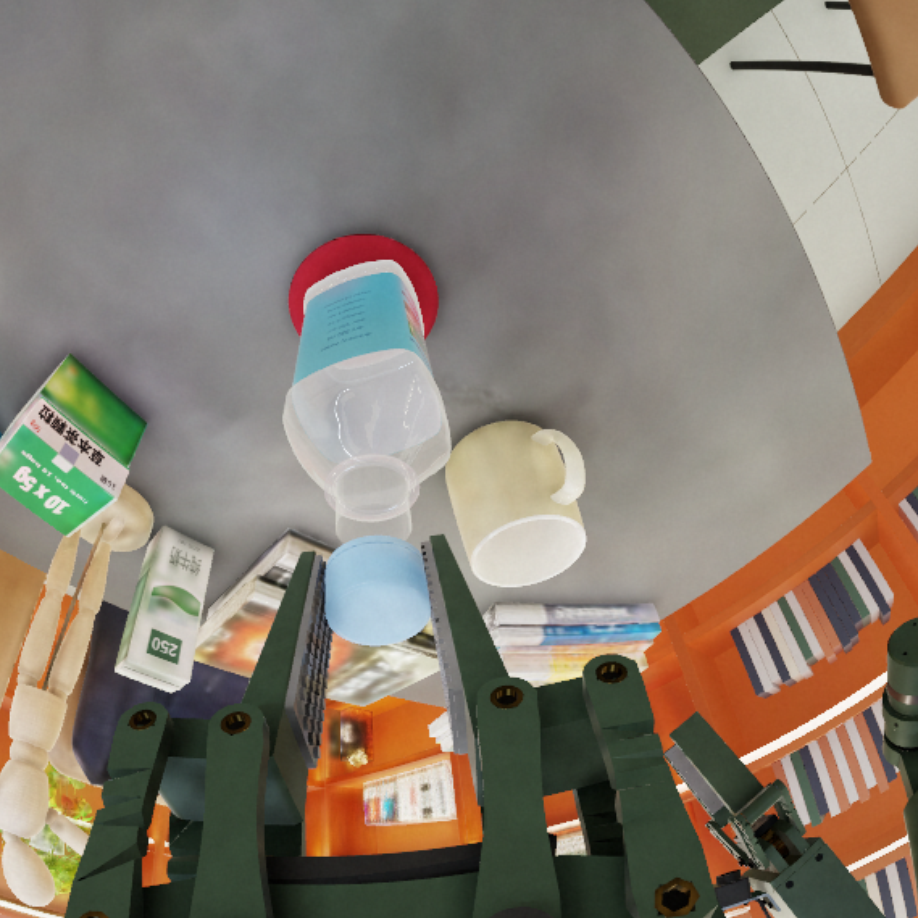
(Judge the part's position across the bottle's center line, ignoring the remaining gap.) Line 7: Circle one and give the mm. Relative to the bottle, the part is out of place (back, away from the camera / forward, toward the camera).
Back, away from the camera, 3.6 mm
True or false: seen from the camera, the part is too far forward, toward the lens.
False
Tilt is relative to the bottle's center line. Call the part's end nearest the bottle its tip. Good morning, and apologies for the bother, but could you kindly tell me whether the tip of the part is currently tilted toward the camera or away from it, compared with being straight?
Away
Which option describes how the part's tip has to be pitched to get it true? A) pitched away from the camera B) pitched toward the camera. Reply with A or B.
B
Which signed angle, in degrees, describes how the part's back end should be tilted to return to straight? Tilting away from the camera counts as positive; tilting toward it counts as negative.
+9°
